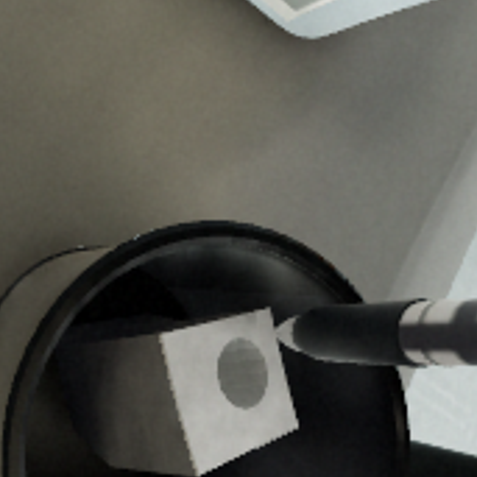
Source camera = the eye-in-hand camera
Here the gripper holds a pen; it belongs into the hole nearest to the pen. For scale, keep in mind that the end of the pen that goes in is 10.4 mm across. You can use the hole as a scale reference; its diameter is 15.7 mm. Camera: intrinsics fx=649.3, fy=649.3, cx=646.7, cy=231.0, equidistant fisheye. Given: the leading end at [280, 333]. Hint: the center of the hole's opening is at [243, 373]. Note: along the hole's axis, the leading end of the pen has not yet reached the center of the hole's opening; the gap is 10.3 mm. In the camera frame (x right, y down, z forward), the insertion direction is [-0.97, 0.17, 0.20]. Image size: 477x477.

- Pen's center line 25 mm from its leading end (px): [336, 333]
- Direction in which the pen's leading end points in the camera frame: [-0.85, 0.12, 0.52]
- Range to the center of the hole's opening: 15.4 cm
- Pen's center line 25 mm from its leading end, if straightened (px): [366, 321]
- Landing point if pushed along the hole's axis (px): [249, 336]
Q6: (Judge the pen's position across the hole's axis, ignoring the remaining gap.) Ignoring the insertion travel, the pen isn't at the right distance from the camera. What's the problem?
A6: It's too far from the camera.
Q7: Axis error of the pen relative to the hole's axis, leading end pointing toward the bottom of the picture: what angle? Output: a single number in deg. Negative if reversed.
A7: -4
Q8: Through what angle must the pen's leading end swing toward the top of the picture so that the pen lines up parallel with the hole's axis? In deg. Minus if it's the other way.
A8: -4
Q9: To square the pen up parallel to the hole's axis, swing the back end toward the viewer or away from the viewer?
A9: Away
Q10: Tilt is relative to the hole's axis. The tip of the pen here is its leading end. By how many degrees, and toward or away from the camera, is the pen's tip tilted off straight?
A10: 20 degrees, away from the camera.
